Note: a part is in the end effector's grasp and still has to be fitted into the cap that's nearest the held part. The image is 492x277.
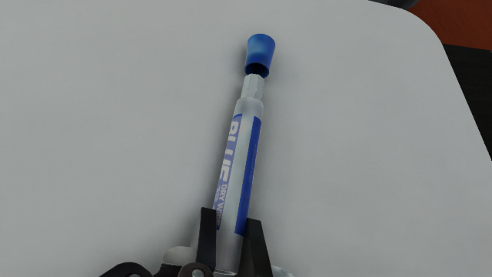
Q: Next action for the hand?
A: It's lined up and straight, so guide it straight in.
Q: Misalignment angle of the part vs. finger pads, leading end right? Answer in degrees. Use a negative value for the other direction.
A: +1
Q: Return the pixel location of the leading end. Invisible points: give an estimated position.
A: (254, 80)
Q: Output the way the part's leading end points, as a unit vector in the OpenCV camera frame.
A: [0.16, -0.86, 0.49]
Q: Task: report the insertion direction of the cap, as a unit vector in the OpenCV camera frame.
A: [0.15, -0.86, 0.49]
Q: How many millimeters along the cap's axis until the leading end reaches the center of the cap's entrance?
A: 7.9 mm
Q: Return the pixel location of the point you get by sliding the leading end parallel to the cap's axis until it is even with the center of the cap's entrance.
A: (256, 71)
